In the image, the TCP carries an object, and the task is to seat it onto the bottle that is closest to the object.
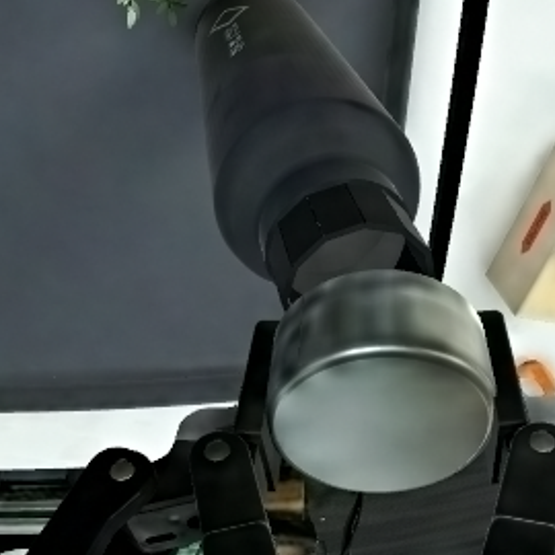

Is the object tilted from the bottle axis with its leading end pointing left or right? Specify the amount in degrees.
right, 14°
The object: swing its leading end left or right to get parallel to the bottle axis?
left
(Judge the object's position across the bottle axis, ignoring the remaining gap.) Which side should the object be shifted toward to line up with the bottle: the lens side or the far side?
the far side
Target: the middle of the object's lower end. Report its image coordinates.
(379, 353)
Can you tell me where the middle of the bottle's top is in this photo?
(360, 292)
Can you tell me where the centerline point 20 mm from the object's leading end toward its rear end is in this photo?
(382, 417)
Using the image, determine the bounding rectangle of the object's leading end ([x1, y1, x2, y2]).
[273, 269, 485, 421]
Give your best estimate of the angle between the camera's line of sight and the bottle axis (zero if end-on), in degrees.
40°
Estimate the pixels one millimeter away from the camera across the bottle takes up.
2.8
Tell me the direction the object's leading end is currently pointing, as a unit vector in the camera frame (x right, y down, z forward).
[-0.01, -0.51, 0.86]
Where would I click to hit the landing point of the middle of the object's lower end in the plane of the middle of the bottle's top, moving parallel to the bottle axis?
(349, 284)
